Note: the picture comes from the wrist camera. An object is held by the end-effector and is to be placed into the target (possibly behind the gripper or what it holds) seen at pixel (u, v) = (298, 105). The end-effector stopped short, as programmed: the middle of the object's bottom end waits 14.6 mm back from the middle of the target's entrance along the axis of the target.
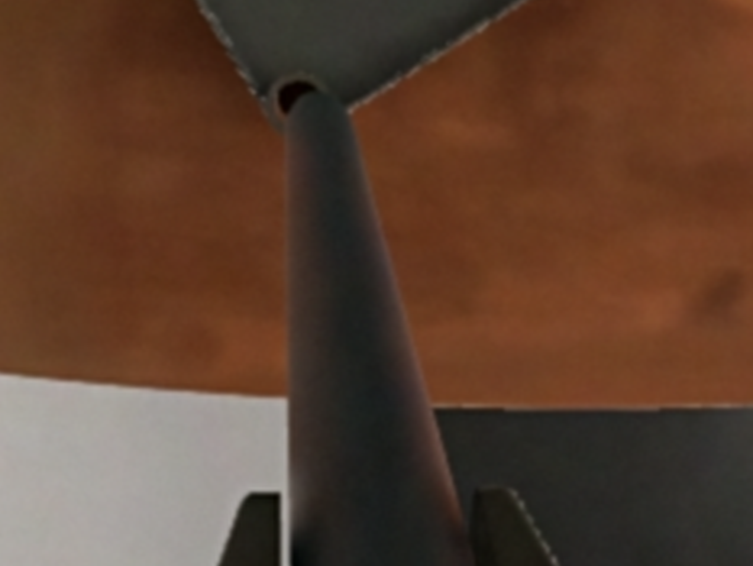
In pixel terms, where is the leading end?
[316, 116]
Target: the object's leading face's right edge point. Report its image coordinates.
[343, 116]
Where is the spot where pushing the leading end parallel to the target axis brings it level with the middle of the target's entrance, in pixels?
[316, 114]
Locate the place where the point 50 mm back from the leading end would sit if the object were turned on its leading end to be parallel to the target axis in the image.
[317, 127]
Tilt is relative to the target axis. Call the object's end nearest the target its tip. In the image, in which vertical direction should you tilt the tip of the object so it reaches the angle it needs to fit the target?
Down
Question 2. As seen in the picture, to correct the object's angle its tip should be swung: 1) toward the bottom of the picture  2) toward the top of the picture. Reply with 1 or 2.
1
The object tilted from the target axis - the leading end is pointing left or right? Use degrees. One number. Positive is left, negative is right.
1
